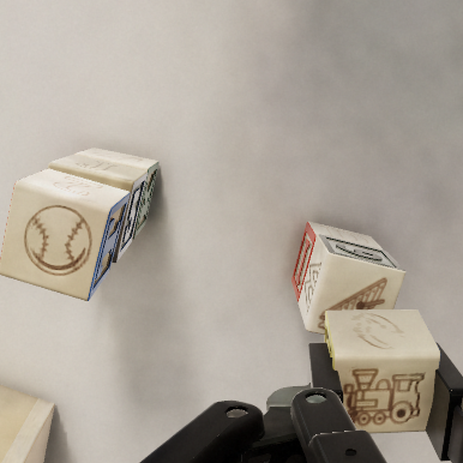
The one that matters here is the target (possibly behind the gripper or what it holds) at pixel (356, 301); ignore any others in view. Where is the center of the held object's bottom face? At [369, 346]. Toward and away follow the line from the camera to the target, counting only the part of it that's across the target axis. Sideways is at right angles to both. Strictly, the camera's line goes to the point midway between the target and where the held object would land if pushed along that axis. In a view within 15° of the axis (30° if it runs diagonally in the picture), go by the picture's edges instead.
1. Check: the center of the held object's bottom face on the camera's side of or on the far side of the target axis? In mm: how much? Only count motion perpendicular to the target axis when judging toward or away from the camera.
far side, 6.6 mm
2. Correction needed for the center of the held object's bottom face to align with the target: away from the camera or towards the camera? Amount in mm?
towards, 6.6 mm
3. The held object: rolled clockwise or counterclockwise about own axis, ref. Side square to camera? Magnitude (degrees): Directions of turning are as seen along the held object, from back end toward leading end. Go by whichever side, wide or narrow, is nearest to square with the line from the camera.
clockwise, 19°
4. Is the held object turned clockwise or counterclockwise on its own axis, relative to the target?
counterclockwise
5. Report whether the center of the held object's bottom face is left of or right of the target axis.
left
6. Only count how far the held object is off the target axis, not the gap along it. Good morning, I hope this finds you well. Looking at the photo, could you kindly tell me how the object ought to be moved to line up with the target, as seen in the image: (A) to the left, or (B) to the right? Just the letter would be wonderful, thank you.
B
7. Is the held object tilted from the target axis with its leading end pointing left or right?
right
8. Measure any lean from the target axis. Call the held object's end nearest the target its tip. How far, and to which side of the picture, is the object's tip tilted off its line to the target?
5° to the right
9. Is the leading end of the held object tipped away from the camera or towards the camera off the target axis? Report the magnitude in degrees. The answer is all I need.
towards, 2°
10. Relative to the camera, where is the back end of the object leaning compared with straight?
Away from the camera
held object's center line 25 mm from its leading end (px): [382, 389]
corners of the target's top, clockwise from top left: [329, 252], [407, 271], [381, 347], [305, 331]
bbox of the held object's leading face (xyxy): [322, 307, 417, 383]
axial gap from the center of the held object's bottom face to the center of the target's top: 21.7 mm
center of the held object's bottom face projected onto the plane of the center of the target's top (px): [355, 321]
